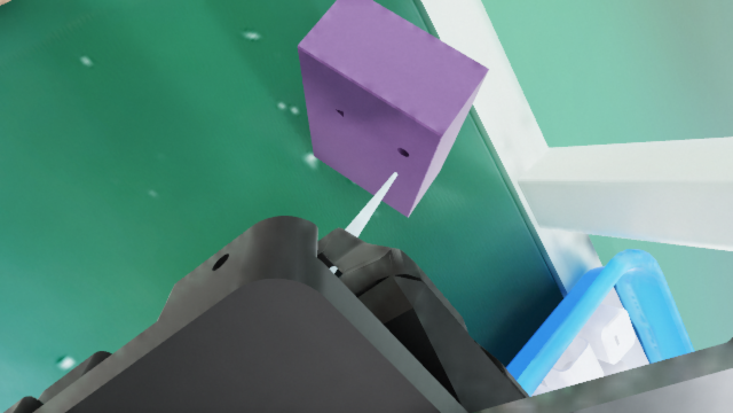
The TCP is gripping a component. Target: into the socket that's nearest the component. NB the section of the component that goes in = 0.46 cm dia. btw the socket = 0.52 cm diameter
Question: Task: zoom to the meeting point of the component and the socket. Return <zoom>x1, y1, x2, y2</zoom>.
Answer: <zoom>320, 140, 450, 270</zoom>
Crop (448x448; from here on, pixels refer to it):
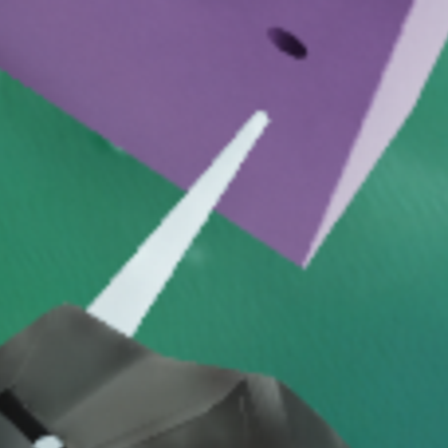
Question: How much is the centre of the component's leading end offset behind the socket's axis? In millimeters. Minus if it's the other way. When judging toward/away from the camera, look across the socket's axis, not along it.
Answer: -4.6
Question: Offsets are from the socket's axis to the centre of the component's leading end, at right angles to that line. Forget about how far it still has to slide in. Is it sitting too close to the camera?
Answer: Yes
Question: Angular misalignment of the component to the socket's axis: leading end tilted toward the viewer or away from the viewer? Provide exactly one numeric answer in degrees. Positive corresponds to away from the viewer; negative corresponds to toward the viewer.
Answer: +10
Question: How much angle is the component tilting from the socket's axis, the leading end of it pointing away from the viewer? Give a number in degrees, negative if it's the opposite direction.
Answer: +10
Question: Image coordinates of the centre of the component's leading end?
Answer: x=262, y=116
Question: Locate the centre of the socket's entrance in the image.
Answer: x=286, y=42
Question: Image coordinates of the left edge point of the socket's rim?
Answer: x=267, y=28
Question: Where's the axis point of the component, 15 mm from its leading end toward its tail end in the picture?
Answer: x=185, y=220
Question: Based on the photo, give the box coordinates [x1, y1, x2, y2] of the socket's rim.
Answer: [266, 26, 307, 58]
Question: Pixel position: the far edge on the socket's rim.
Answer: x=281, y=50
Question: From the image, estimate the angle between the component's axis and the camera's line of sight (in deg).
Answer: 58
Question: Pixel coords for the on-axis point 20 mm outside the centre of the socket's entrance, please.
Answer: x=183, y=186
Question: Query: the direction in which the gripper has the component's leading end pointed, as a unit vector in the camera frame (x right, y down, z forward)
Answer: [0.54, -0.72, 0.45]
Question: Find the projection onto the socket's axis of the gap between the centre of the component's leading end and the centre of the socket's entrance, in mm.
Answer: 10.3
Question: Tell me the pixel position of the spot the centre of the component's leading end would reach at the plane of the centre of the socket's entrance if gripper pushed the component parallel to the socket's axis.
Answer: x=315, y=41
